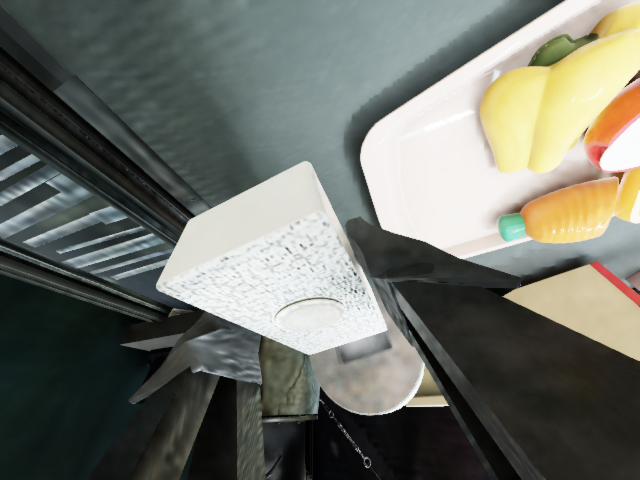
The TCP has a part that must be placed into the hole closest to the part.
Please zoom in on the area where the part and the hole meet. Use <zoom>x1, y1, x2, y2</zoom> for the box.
<zoom>190, 180, 460, 450</zoom>
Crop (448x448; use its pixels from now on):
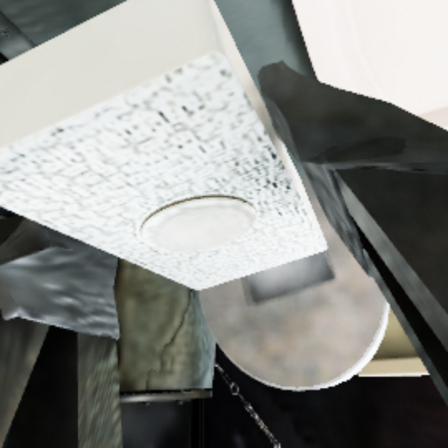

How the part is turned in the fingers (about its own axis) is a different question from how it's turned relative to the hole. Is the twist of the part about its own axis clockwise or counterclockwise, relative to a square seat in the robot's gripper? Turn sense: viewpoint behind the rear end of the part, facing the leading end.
Clockwise

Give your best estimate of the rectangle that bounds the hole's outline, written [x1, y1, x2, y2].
[234, 221, 336, 307]

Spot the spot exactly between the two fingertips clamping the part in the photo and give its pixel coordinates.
(179,130)

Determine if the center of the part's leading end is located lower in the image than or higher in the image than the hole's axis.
Lower

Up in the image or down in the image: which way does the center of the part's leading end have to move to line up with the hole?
Up

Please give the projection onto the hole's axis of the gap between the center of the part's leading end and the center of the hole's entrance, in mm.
65

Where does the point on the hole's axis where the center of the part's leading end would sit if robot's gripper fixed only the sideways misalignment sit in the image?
(225,208)

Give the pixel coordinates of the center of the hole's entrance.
(281,262)

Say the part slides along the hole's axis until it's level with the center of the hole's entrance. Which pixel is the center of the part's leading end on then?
(300,281)

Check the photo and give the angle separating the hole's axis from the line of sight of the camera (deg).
19

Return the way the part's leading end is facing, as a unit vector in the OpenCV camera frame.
[0.39, 0.61, 0.69]

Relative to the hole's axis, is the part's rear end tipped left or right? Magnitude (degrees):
1° right

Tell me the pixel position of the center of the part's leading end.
(250,231)

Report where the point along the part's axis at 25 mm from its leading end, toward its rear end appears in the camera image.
(216,196)
